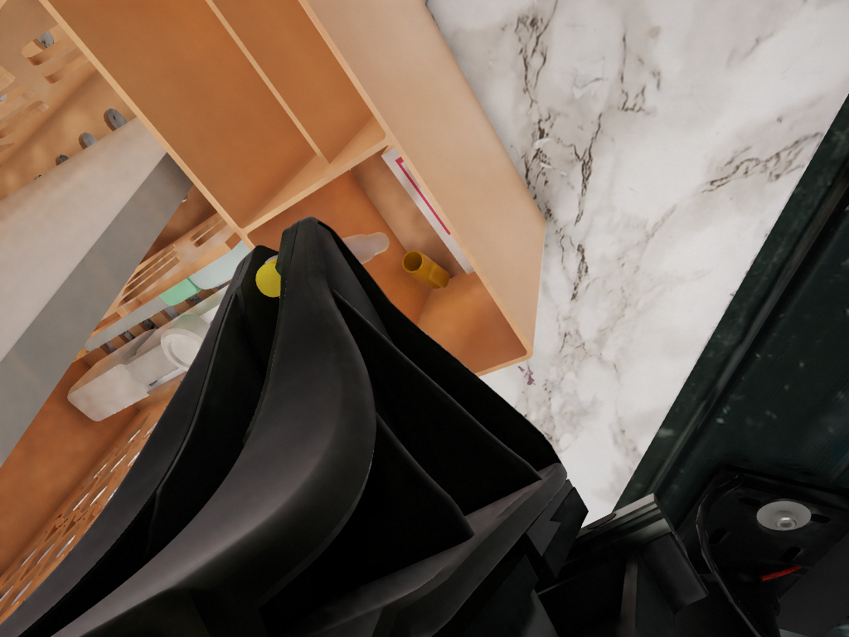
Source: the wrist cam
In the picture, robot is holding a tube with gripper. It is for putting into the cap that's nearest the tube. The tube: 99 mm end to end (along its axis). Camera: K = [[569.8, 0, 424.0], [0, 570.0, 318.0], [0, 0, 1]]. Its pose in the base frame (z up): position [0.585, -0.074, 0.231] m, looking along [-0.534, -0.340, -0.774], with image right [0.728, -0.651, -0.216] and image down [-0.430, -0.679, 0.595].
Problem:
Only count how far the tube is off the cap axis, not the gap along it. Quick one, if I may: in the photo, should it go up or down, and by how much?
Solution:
Down, 0.9 mm
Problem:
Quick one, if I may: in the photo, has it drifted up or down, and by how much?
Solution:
Up, 0.9 mm
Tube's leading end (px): (379, 242)
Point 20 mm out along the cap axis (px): (392, 247)
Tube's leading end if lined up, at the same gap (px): (387, 243)
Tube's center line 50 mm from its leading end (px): (340, 256)
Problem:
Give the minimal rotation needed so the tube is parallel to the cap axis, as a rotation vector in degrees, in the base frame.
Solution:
[-24, 3, 7]
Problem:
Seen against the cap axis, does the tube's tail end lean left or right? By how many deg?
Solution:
Right, 11°
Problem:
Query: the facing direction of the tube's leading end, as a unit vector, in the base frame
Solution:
[-0.31, -0.28, -0.91]
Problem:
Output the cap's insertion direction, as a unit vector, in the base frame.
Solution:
[-0.30, -0.67, -0.68]
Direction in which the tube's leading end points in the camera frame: [0.15, -0.21, 0.97]
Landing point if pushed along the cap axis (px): (405, 260)
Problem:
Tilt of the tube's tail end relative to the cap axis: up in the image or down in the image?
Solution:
Down
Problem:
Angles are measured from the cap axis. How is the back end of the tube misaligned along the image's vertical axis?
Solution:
Tilted down
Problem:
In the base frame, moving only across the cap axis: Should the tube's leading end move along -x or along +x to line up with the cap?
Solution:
+x
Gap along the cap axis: 25.1 mm
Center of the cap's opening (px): (412, 261)
